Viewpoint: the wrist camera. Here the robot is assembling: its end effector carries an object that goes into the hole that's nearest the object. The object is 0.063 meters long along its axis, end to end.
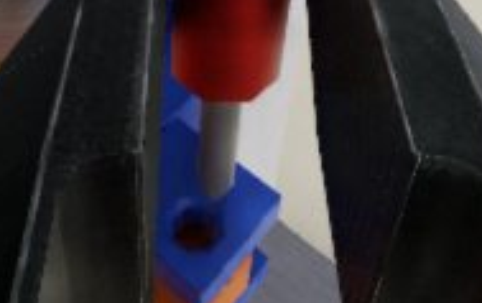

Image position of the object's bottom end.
(213, 195)
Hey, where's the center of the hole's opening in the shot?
(195, 224)
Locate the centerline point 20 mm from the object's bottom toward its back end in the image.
(219, 121)
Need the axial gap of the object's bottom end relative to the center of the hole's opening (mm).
1
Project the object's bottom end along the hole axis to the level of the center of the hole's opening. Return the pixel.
(213, 198)
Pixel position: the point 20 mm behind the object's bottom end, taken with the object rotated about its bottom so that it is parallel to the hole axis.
(219, 126)
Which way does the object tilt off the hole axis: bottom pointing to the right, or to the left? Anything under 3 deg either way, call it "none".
none
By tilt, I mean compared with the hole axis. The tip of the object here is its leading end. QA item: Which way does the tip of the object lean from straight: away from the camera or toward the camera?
The tip leans 2.9° toward the camera.
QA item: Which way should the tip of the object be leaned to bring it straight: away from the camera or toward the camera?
The tip should be leaned 2.9° away from the camera.
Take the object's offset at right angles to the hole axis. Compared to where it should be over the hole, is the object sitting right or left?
right
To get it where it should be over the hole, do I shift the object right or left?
left
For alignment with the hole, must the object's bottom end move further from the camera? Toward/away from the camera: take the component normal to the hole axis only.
no
